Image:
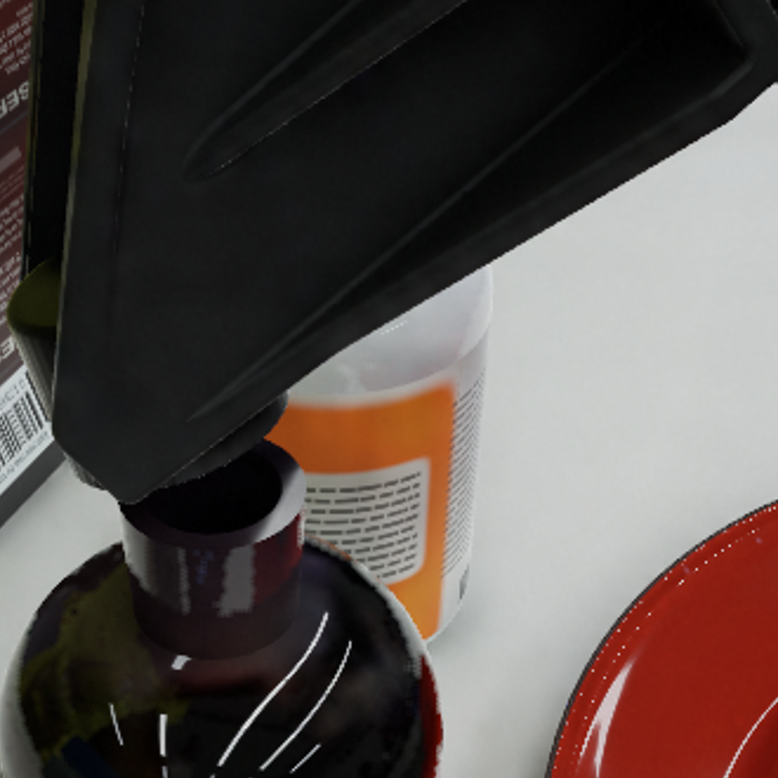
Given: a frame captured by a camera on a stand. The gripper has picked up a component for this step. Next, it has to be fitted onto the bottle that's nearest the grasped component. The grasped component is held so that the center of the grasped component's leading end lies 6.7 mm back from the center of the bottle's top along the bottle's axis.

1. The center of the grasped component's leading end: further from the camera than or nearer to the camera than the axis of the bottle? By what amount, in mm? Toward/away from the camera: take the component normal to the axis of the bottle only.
3.0 mm further
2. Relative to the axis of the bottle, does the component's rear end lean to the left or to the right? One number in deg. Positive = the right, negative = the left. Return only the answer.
-17
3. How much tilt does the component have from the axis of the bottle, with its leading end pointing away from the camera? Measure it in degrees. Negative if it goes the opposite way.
-9
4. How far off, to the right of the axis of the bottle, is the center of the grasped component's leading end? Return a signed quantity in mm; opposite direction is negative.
-3.3
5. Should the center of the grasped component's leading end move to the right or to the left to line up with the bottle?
Right
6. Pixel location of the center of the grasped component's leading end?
(180, 426)
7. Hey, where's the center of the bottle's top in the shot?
(211, 487)
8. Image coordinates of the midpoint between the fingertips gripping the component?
(69, 418)
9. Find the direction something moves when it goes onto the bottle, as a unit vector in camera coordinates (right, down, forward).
[-0.03, 0.71, 0.70]
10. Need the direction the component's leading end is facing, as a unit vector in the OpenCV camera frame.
[0.28, 0.76, 0.58]
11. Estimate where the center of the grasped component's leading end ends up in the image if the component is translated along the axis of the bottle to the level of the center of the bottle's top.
(183, 472)
